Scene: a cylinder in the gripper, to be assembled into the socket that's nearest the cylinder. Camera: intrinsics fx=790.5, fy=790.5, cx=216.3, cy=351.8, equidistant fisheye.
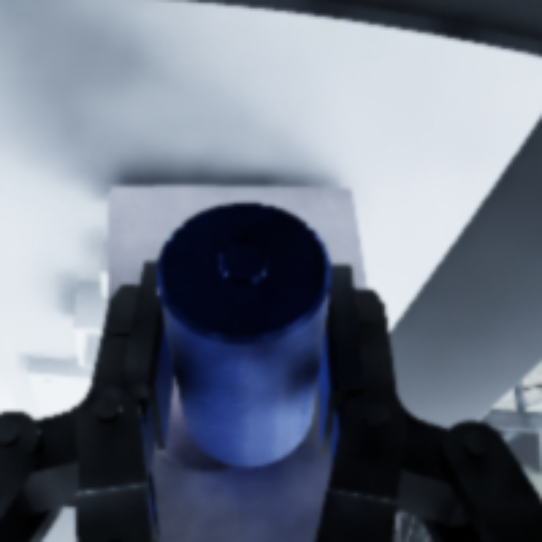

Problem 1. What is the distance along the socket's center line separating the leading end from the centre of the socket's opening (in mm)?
5.5 mm
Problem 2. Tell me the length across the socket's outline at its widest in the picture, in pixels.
131 px
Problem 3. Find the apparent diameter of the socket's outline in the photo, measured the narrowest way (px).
123 px
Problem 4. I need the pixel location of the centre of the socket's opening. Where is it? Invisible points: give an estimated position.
(206, 407)
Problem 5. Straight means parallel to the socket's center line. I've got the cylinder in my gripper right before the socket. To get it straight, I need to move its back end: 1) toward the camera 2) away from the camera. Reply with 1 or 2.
1
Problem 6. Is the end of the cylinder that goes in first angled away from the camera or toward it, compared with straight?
toward
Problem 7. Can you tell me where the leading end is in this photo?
(247, 407)
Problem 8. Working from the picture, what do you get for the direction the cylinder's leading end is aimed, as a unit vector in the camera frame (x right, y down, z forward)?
[0.05, 0.50, 0.87]
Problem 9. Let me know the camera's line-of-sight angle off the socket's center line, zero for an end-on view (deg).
19°
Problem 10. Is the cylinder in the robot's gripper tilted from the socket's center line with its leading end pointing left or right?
right
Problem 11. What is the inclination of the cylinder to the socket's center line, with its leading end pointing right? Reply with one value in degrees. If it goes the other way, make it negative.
+10
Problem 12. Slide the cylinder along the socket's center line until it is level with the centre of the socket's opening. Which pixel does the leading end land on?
(245, 414)
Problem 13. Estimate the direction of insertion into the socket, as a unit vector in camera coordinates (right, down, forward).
[-0.10, 0.38, 0.92]
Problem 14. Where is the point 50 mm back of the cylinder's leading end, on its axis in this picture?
(244, 295)
